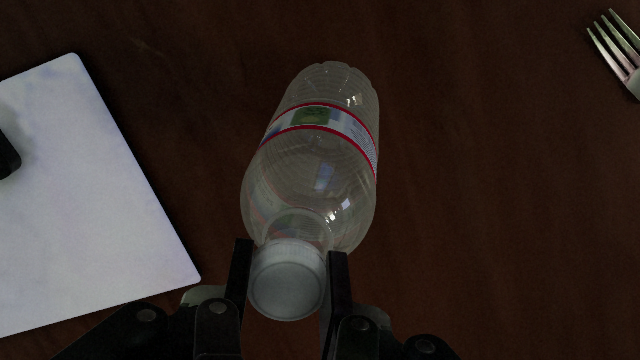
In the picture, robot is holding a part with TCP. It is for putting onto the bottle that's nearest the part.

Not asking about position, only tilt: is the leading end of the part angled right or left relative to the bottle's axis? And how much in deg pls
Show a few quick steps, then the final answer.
Leading end at [287, 271]
10 mm back along its center line: [286, 288]
If it were straight, that would be at [283, 287]
The difference has a component of 3.6 px right
At about 2.9 px/mm, that's 3.6 / 2.9 = 1.2 mm
Its back end leans asin(1.2 / 10) = 7° that way, so its leading end points left
Answer: left, 7 degrees
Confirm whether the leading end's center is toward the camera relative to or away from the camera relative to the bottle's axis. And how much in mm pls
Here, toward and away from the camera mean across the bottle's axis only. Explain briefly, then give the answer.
Leading end at [287, 271], bottle at [293, 255]
Gap along the axis ≈ 16.8 mm
Pushed straight on, it lands at [293, 246]
Its miss has a component of 8.9 px toward the camera
Scale that way ≈ 2.16 px/mm
Offset = 8.9 / 2.16 = 4.1 mm
Answer: toward, 4.1 mm
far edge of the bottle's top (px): [287, 280]
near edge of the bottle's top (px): [300, 229]
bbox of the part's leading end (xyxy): [247, 237, 327, 303]
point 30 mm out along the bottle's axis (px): [281, 303]
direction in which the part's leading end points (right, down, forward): [-0.03, -0.43, 0.90]
